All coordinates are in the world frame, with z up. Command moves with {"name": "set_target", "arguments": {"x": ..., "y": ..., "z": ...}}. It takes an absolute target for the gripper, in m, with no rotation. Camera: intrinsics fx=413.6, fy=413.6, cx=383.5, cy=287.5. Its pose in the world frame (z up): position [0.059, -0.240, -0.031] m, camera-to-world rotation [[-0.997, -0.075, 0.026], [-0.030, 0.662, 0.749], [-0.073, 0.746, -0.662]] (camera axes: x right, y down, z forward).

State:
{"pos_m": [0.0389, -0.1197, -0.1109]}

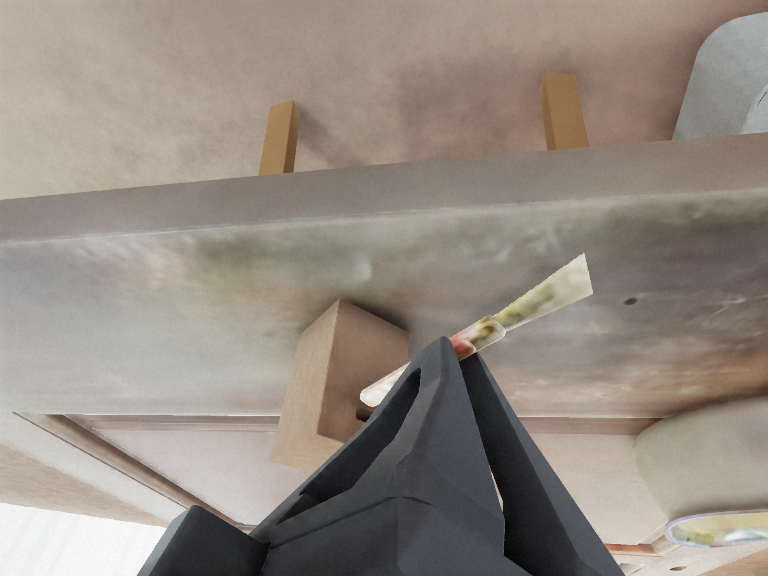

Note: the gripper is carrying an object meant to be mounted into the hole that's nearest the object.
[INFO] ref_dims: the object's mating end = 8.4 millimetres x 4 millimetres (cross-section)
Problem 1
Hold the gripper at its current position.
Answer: {"name": "set_target", "arguments": {"x": 0.0389, "y": -0.1197, "z": -0.1109}}
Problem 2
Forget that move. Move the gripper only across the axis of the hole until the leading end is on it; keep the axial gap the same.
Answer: {"name": "set_target", "arguments": {"x": 0.0340, "y": -0.1163, "z": -0.1084}}
